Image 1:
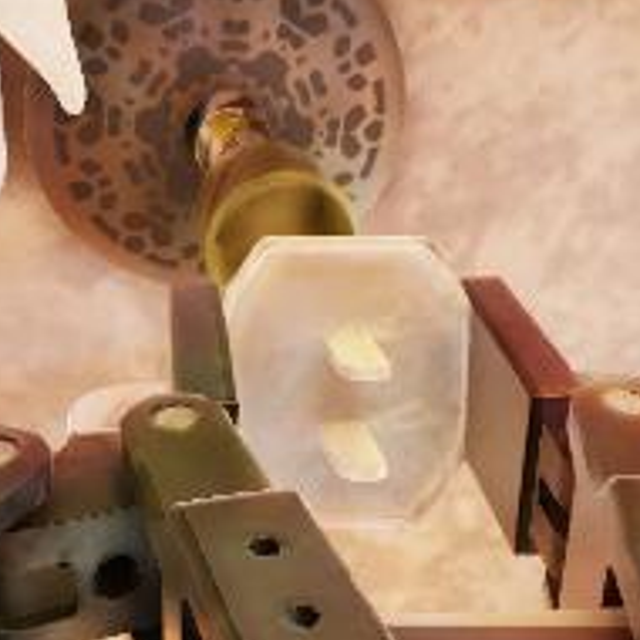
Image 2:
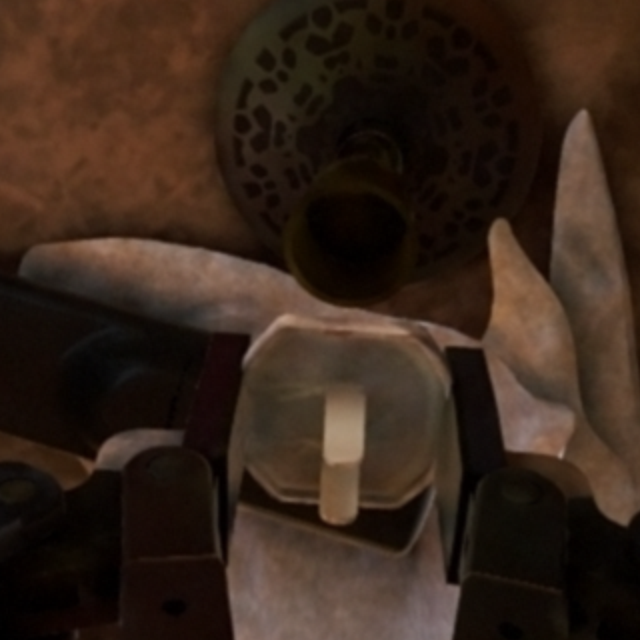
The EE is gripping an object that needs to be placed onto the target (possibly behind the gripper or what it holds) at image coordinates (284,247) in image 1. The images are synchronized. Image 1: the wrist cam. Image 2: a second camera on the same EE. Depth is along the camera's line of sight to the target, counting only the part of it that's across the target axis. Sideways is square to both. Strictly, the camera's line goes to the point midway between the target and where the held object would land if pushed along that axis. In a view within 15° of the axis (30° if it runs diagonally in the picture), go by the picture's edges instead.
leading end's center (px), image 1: [340, 379]
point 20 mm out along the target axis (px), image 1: [307, 293]
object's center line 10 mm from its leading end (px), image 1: [353, 402]
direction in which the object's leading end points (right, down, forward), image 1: [-0.07, -0.17, 0.98]
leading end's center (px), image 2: [344, 410]
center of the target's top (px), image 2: [350, 246]
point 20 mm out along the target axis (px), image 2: [342, 283]
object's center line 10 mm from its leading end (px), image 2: [342, 452]
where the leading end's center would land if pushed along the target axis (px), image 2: [368, 272]
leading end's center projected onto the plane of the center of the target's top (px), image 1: [262, 219]
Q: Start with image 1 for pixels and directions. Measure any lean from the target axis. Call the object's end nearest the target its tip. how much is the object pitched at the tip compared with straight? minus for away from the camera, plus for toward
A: -13°
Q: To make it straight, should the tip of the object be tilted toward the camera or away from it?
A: The tip should be tilted 13° toward the camera.
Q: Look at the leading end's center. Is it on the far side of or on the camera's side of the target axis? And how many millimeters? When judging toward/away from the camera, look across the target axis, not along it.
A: 6.9 mm to the camera's side
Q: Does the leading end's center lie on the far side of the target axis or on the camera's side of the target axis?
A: camera's side
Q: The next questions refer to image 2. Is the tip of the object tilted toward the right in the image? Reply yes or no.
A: no
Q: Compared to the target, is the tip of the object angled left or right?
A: Left.
